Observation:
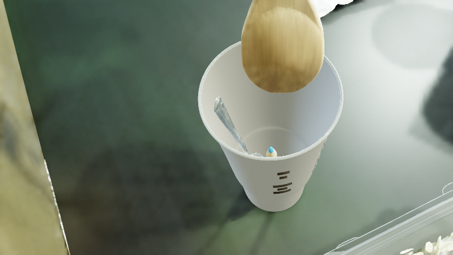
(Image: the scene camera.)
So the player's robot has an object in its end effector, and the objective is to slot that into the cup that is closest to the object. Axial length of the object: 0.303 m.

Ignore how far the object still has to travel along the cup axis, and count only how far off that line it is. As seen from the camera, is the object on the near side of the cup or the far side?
near
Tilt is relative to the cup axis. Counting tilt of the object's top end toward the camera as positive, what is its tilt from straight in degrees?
-8°
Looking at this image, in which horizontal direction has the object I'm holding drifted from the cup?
To the right.
